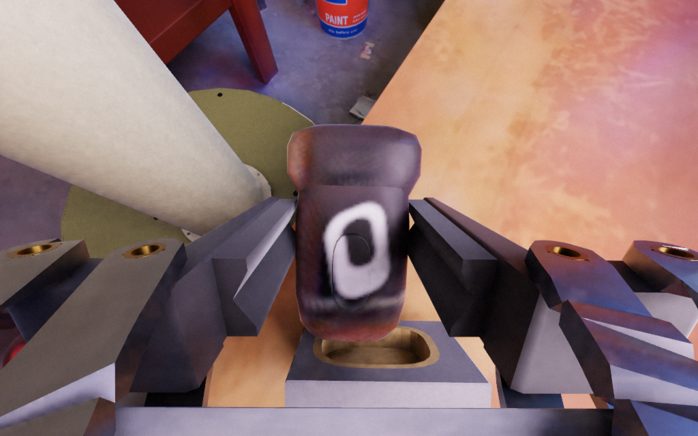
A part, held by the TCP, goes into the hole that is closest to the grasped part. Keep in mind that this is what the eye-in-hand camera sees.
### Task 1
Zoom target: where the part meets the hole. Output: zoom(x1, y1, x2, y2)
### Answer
zoom(150, 36, 550, 436)
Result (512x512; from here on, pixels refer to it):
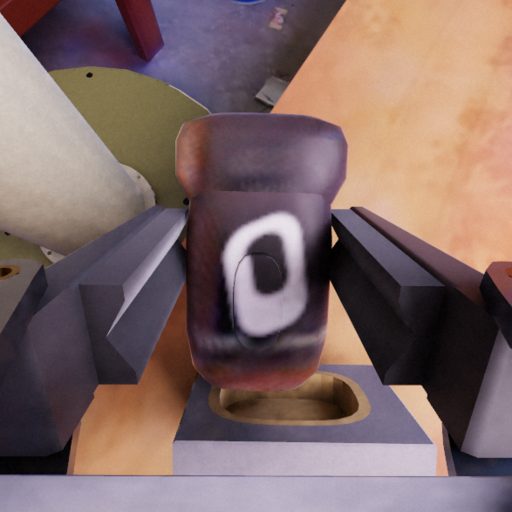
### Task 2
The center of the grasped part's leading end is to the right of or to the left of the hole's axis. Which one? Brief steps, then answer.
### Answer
Leading end at (254, 379), hole at (287, 393)
Gap along the axis ≈ 0.4 mm
Pushed straight in, it lands at (254, 380)
Its miss has a component of 32.9 px to the left
Scale that way ≈ 2.91 px/mm
Offset = 32.9 / 2.91 = 11.3 mm
Answer: left
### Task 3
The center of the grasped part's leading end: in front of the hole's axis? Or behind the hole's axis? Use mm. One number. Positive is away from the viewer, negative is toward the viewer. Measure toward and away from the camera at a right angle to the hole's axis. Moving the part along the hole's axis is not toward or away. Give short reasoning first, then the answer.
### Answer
Leading end at (254, 379), hole at (287, 393)
Gap along the axis ≈ 0.4 mm
Pushed straight in, it lands at (254, 380)
Its miss has a component of 10.5 px away from the viewer
Scale that way ≈ 1.71 px/mm
Offset = 10.5 / 1.71 = 6.1 mm
Answer: 6.1
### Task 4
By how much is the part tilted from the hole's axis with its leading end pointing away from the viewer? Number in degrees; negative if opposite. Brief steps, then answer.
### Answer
If it were straight, the part would be seen about 59° from end-on
It's seen about 58° from end-on
Its rear end leans 59 - 58 = 1° toward the viewer, so its leading end points away from the viewer
Answer: 1
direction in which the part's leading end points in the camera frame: [-0.03, 0.99, 0.10]
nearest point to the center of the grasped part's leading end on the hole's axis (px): (287, 391)
